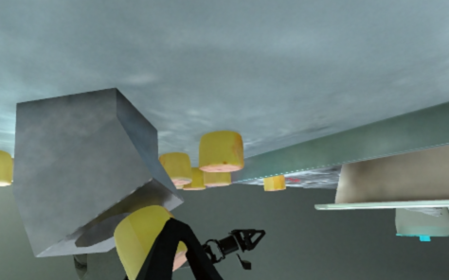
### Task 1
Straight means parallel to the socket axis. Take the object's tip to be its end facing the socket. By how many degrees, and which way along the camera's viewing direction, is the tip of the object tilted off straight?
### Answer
8° away from the camera

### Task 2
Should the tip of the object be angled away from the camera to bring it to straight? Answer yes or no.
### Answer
no

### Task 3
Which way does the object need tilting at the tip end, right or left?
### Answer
Left

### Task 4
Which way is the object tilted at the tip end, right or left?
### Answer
Right

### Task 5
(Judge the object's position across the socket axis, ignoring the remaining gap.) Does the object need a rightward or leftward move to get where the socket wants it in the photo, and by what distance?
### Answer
Leftward, 20 mm

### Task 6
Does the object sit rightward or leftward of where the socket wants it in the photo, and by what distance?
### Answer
Rightward, 20 mm
